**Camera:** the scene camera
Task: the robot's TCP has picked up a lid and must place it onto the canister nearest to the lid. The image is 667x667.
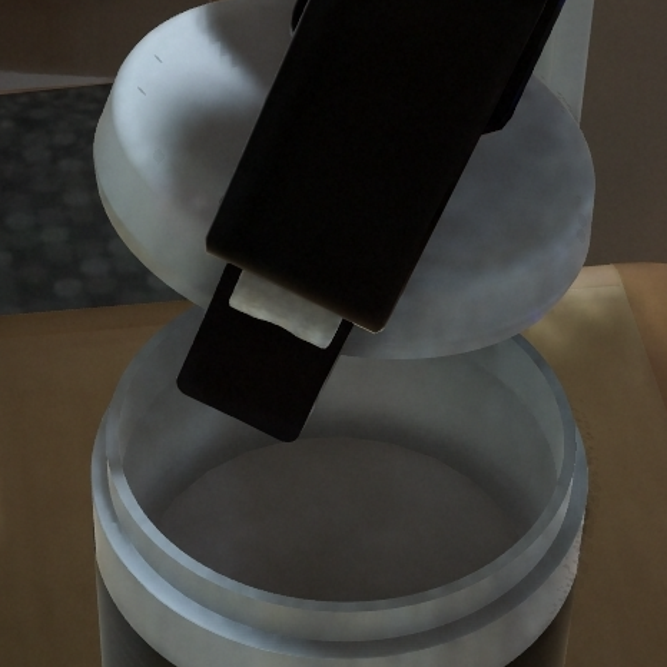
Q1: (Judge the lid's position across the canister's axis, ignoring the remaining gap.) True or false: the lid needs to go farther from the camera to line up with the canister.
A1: False
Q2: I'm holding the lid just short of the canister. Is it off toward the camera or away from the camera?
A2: It's off away from the camera.
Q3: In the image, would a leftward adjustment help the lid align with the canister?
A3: No
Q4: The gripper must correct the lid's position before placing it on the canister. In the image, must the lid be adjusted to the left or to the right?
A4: To the right
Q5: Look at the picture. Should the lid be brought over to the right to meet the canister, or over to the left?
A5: right
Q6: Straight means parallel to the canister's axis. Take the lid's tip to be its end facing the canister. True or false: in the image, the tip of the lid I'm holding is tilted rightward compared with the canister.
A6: False
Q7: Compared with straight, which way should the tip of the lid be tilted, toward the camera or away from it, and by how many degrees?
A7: Away from the camera, 4°
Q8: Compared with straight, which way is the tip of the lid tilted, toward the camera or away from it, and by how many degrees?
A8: Toward the camera, 4°
